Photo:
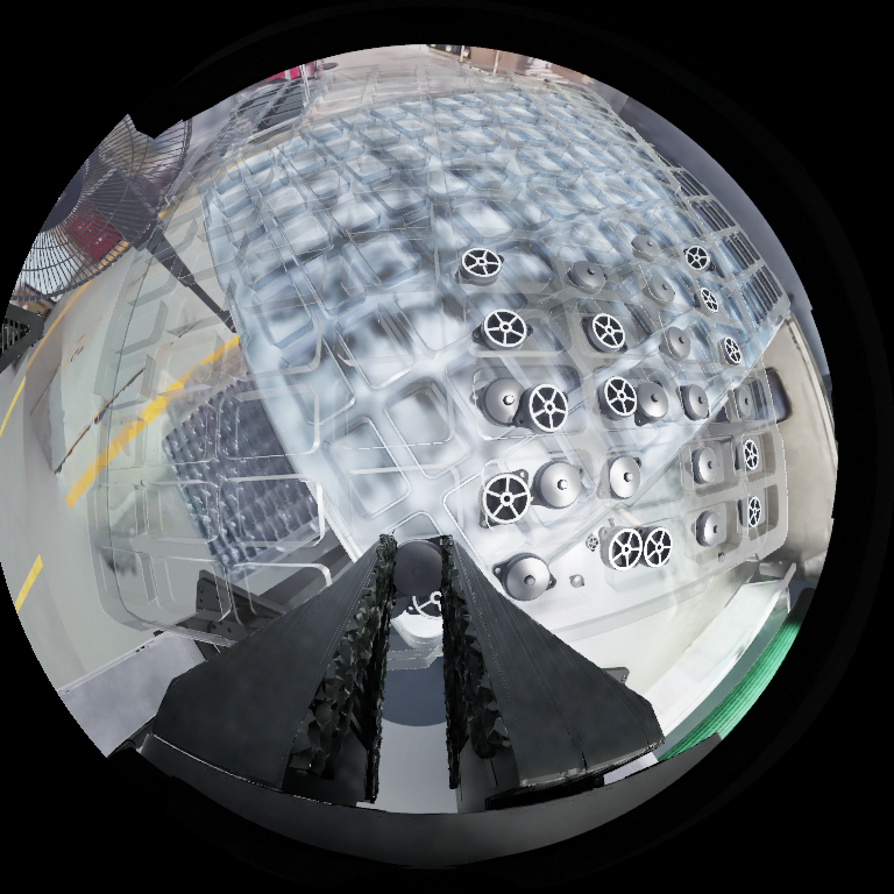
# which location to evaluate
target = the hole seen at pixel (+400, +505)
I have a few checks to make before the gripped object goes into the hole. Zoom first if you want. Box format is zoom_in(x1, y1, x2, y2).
zoom_in(240, 370, 560, 690)
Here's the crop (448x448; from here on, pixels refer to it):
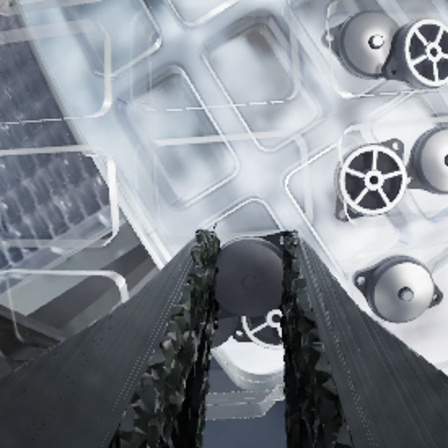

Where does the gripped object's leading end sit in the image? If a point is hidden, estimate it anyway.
[250, 274]

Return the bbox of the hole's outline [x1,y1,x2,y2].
[135, 127, 316, 248]

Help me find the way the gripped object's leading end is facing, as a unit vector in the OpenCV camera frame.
[-0.08, 0.16, 0.98]

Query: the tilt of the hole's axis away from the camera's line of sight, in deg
5

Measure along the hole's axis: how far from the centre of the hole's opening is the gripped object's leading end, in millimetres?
Unclear when looking along the axis: probably 0 to 6 mm. A look from the side would help.

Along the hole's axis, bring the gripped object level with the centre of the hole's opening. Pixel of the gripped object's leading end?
[250, 271]

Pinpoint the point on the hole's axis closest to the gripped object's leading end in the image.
[223, 190]

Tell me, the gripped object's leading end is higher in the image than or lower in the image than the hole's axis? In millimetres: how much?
20.0 mm lower

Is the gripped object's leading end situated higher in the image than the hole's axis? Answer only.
No
